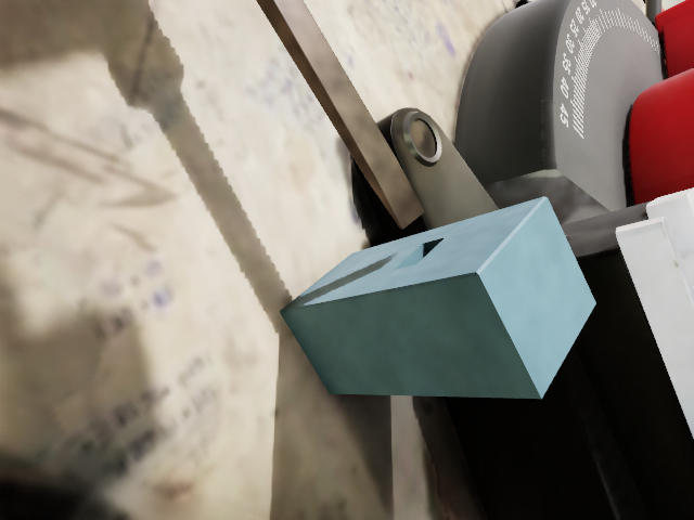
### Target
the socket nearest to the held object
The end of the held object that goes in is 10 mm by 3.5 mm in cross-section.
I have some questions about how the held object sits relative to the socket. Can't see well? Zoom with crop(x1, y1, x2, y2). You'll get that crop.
crop(320, 110, 550, 340)
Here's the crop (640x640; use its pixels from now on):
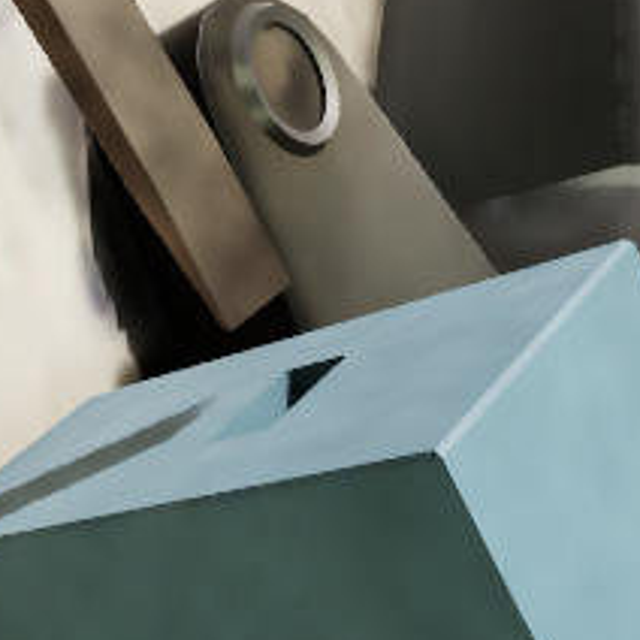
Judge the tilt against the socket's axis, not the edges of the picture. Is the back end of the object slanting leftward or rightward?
It slants leftward.
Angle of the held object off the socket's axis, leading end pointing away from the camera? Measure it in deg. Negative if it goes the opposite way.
-3
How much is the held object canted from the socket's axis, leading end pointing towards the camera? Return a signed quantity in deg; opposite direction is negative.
3
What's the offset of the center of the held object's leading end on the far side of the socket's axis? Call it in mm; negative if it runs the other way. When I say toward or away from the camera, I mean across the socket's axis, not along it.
7.3
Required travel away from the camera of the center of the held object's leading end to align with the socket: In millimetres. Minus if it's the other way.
-7.3
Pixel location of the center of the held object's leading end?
(259, 307)
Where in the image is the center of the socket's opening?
(278, 398)
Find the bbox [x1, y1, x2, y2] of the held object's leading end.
[225, 282, 293, 333]
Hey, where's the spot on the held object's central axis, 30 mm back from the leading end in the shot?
(96, 37)
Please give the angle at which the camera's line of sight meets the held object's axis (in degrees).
82 deg
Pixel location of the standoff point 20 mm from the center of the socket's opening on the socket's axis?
(177, 208)
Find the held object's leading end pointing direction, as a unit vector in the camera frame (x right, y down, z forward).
[0.53, 0.84, 0.14]
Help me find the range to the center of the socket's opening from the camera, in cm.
13.7 cm
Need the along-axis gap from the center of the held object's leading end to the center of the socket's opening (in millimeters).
6.9 mm
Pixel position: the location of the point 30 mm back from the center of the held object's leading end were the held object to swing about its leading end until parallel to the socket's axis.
(112, 26)
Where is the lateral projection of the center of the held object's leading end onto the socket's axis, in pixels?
(244, 333)
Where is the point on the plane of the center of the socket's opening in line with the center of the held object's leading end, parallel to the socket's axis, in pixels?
(292, 369)
